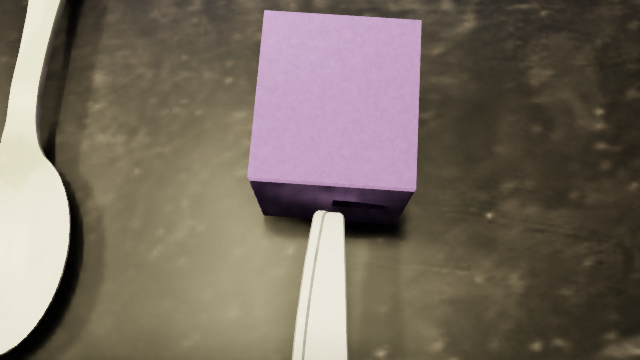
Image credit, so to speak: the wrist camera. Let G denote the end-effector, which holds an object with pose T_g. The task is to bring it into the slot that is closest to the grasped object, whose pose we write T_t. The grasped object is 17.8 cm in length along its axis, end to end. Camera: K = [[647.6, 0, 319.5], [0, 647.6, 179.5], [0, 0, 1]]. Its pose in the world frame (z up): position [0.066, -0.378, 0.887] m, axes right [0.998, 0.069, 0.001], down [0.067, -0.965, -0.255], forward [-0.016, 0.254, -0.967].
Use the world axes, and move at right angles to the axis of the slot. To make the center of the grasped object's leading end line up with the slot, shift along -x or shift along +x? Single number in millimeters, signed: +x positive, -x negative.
6.9
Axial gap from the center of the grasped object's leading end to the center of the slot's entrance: 2.6 mm
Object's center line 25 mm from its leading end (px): [321, 324]
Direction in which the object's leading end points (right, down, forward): [0.07, -0.96, 0.26]
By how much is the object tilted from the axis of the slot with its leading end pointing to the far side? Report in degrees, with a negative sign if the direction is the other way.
1
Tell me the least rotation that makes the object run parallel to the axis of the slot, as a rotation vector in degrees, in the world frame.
[1, 0, 0]
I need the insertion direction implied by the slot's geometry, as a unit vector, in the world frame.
[0.00, 1.00, 0.00]
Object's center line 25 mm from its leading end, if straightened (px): [321, 324]
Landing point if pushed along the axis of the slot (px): [329, 201]
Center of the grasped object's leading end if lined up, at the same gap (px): [358, 215]
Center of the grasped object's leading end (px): [329, 212]
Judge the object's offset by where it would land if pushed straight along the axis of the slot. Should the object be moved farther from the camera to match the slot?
Yes
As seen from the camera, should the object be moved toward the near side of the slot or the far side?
far
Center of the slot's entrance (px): [359, 205]
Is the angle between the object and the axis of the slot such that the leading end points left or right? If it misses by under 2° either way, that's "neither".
neither
